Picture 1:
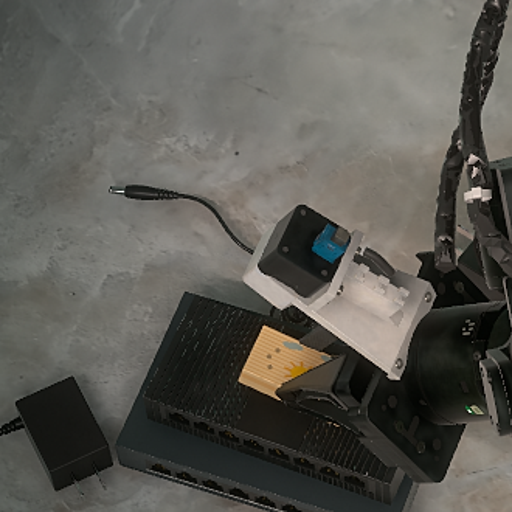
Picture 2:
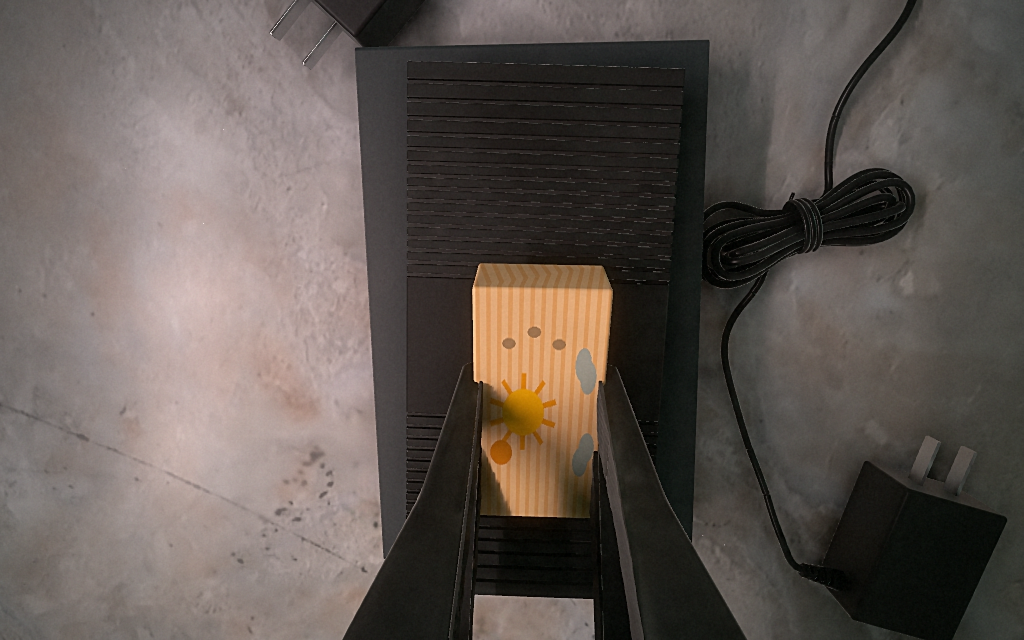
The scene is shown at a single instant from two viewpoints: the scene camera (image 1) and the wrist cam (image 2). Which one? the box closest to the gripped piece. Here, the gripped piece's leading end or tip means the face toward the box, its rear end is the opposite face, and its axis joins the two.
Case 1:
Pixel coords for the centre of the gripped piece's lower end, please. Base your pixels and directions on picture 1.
(298, 382)
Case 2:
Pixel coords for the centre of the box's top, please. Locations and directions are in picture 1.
(290, 387)
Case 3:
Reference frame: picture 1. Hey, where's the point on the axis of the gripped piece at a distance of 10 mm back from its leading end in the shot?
(302, 374)
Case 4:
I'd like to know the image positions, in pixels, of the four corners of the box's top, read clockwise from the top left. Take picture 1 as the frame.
(195, 293), (438, 377), (390, 485), (142, 397)
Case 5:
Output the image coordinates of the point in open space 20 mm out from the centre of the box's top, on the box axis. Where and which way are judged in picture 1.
(288, 369)
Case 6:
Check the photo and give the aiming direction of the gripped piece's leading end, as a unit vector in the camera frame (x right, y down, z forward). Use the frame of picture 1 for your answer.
[-0.24, 0.44, 0.87]
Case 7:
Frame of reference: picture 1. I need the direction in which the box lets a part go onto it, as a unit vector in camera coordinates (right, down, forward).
[-0.02, 0.53, 0.85]
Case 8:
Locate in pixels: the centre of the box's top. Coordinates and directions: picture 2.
(535, 350)
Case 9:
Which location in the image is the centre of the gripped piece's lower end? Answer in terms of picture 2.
(537, 376)
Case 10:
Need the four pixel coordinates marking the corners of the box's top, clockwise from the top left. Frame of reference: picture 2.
(405, 58), (687, 66), (647, 603), (404, 593)
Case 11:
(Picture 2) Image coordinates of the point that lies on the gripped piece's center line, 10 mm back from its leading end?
(537, 397)
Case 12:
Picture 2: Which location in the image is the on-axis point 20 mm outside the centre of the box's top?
(536, 369)
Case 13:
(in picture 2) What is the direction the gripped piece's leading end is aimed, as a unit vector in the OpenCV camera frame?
[0.03, -0.39, 0.92]
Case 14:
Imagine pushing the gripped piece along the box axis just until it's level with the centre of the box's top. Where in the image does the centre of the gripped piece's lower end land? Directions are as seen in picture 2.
(536, 368)
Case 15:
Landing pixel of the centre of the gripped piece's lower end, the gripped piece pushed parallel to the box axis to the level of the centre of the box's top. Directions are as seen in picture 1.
(299, 389)
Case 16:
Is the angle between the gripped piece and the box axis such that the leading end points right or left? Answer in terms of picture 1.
left
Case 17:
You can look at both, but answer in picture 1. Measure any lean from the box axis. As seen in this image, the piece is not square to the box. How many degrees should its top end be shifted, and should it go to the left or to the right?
12 degrees, to the left
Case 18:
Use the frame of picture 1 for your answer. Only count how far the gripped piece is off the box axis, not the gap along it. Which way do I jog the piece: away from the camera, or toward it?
away
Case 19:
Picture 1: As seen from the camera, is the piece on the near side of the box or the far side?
near
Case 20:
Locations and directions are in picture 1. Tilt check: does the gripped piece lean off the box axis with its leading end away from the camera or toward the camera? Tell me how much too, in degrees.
7° away
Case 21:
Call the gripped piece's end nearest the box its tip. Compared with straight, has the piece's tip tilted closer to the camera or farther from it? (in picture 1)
Farther from the camera.
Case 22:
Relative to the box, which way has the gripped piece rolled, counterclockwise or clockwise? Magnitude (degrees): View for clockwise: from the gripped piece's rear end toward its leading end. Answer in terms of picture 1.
1° counterclockwise
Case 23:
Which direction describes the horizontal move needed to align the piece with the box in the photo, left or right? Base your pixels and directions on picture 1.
Left
